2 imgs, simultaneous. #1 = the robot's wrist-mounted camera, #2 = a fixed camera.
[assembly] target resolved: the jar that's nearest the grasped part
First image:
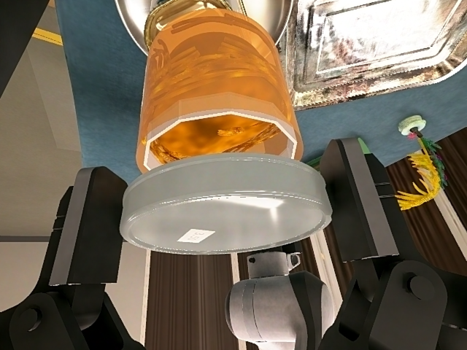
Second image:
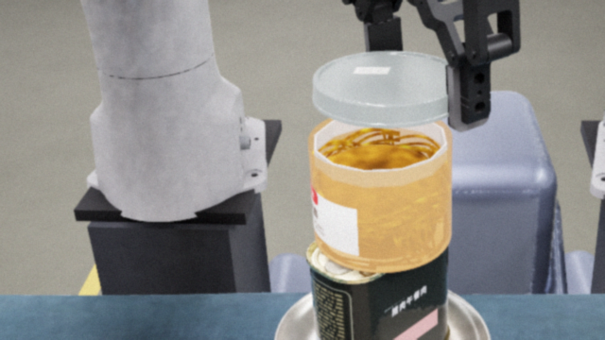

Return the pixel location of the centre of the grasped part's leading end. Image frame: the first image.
(227, 206)

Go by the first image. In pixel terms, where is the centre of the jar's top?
(222, 164)

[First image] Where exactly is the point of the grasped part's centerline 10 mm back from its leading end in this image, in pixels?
(228, 228)

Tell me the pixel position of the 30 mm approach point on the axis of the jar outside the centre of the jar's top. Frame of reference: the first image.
(226, 220)

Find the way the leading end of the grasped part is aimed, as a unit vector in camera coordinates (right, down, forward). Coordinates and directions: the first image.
[-0.08, -0.87, 0.49]

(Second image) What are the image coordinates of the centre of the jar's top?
(379, 138)

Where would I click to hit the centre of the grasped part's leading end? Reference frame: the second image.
(387, 97)

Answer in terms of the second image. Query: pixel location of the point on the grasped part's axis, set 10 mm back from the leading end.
(387, 80)

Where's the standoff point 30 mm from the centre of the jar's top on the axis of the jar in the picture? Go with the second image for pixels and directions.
(378, 91)

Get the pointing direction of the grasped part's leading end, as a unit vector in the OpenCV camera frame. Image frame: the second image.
[0.04, 0.89, 0.46]

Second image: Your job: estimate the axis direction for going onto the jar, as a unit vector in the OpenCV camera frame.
[0.07, 0.87, 0.48]

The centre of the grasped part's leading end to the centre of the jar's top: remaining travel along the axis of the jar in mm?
25 mm

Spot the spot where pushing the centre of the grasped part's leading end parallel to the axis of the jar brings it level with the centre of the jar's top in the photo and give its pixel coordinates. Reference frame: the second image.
(388, 137)

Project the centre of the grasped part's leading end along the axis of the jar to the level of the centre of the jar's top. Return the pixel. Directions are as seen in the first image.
(222, 158)

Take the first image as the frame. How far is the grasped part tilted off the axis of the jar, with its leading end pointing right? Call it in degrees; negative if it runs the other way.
+1

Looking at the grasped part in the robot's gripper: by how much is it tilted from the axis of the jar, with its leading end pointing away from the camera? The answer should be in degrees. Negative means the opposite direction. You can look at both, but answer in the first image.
+2

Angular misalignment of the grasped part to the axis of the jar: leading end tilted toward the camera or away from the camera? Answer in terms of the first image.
away

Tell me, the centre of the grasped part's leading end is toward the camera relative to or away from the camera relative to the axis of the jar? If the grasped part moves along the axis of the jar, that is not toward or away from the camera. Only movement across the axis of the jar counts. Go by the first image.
toward

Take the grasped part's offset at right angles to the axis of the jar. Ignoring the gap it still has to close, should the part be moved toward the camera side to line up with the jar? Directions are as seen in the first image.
No
